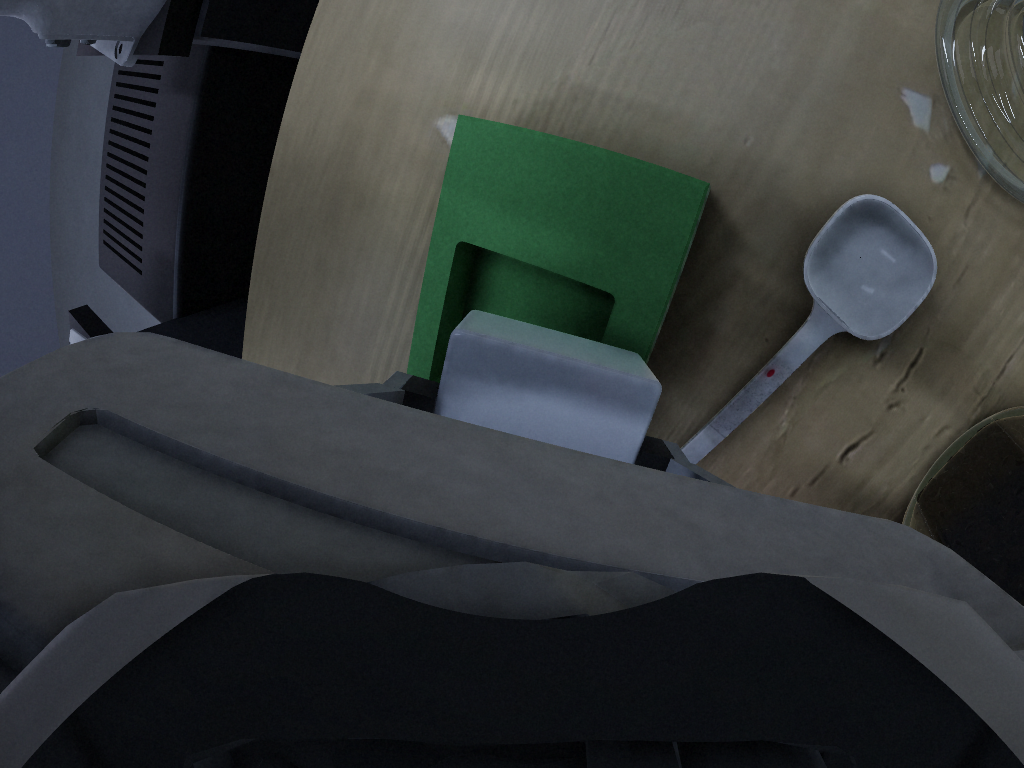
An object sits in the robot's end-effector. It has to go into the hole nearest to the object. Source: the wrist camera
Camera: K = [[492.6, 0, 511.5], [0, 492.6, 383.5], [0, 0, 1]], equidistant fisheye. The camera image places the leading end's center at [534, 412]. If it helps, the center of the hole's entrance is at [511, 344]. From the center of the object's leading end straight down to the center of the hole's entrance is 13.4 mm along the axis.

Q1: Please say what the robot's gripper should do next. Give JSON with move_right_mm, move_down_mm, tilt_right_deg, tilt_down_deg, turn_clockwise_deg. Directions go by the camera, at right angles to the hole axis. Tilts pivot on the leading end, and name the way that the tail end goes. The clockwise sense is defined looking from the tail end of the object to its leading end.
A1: {"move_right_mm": -13.4, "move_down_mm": -17.4, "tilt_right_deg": -19, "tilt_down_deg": 4, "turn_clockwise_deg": 2}

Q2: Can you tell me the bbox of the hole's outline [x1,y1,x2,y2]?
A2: [428, 239, 617, 445]

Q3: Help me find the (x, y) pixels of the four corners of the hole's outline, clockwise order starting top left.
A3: [457, 239], [617, 295], [564, 445], [428, 383]

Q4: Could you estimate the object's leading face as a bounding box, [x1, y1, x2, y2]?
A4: [434, 307, 643, 503]

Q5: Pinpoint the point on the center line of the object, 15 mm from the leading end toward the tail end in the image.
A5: [533, 431]

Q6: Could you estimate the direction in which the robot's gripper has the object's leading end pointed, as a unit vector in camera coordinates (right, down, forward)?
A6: [0.06, -0.32, 0.95]

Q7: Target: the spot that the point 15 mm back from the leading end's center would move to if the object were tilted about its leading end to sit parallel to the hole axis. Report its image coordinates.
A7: [516, 432]

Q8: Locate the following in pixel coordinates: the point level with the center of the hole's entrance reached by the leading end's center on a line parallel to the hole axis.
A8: [547, 397]
